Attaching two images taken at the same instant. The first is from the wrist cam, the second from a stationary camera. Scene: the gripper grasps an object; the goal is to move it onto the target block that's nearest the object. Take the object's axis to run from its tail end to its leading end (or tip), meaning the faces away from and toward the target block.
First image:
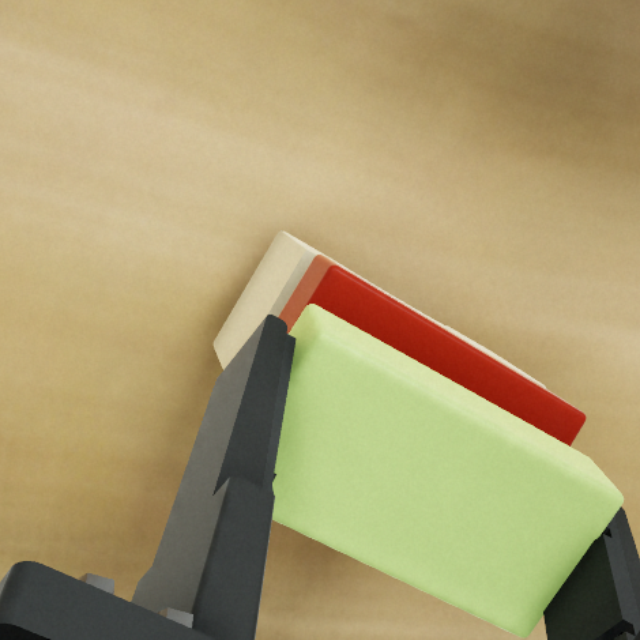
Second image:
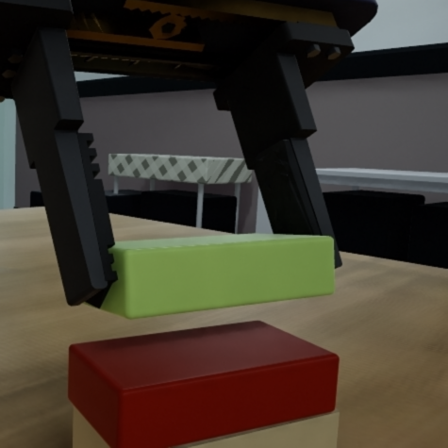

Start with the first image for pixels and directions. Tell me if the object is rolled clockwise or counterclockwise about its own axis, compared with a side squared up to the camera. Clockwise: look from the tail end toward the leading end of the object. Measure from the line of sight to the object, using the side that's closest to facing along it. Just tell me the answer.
Counterclockwise

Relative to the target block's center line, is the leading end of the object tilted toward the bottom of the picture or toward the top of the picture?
Up

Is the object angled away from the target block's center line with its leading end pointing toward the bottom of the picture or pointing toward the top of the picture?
Up

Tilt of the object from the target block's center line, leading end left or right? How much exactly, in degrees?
4° right

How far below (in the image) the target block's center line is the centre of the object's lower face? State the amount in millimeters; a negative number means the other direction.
3
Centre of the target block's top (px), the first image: [426, 413]
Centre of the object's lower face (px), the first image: [409, 453]
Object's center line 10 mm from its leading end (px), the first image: [423, 482]
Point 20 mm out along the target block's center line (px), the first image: [465, 452]
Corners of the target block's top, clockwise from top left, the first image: [333, 261], [593, 416], [511, 552], [243, 410]
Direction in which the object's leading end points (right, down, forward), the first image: [-0.17, -0.25, 0.95]
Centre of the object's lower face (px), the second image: [203, 298]
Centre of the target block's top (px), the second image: [202, 348]
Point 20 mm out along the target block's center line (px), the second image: [206, 269]
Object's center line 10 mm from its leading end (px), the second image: [202, 259]
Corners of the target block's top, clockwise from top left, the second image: [65, 342], [259, 318], [343, 354], [120, 393]
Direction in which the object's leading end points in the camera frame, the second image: [0.03, 1.00, 0.02]
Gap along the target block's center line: 11 mm
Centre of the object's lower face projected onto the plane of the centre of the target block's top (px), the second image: [201, 338]
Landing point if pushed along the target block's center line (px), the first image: [391, 432]

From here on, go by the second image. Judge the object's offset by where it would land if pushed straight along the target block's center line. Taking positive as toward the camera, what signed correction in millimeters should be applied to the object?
+7 mm

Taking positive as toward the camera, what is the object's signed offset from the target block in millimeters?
-7 mm
